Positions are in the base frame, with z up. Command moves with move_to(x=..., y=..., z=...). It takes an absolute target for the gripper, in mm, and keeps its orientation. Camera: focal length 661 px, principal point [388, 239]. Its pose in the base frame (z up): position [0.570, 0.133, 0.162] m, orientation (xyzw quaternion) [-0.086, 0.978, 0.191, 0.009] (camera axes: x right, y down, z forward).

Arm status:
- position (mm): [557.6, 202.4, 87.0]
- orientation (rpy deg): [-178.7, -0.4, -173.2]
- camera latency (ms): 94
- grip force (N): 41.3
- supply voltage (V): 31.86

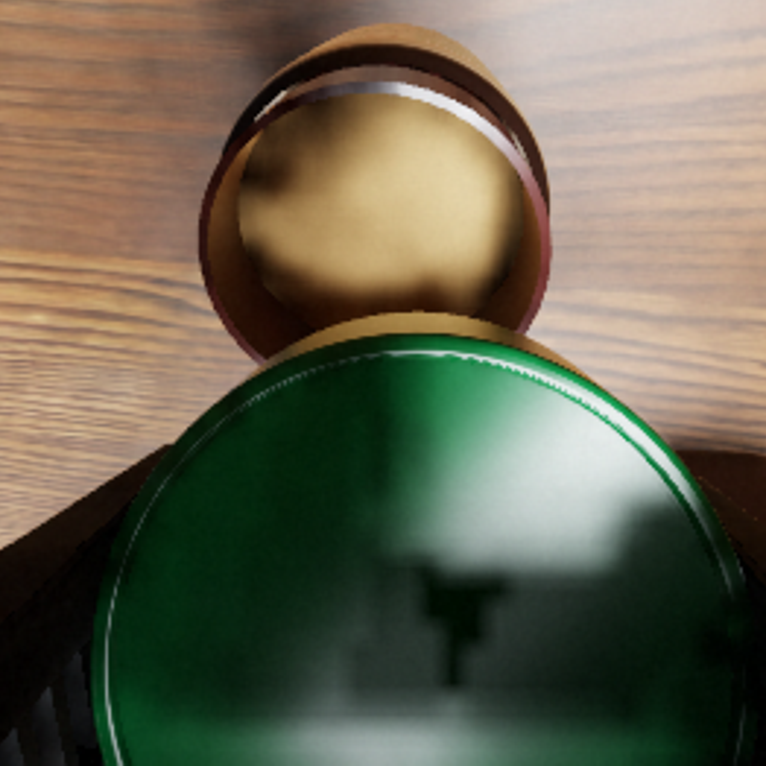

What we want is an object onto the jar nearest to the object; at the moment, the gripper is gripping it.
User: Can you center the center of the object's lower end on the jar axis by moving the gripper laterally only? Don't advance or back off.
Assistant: move_to(x=570.3, y=176.8, z=87.0)
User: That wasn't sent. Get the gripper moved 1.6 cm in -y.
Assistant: move_to(x=557.6, y=186.4, z=87.0)
